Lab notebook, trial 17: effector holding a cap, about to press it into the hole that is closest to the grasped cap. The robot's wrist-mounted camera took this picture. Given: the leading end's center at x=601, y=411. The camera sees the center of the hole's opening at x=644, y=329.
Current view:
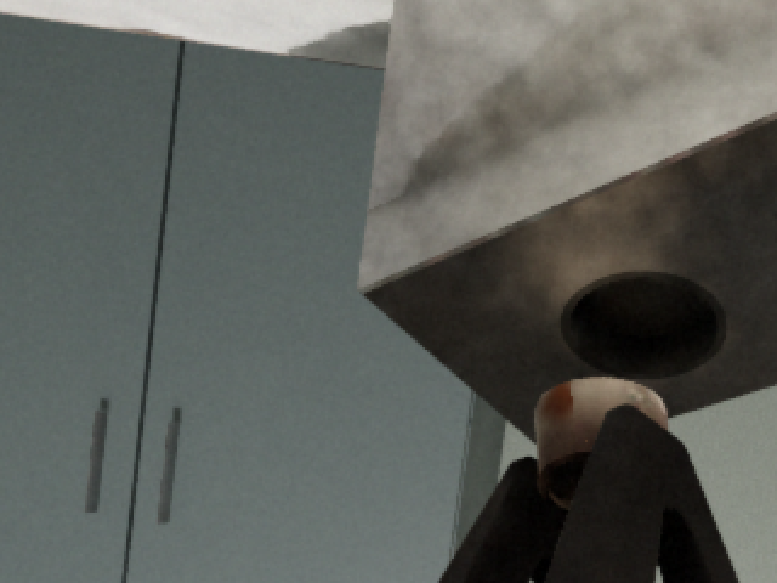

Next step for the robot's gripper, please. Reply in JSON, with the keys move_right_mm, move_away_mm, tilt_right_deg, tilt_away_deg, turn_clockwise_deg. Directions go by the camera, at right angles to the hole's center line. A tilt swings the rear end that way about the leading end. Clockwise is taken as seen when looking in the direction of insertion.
{"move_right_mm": 7.0, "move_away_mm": 4.5, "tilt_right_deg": -1, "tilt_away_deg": -4, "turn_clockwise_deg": 0}
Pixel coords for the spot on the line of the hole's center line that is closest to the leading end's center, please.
x=648, y=426
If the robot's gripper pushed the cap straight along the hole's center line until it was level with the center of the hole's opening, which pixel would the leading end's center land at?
x=599, y=312
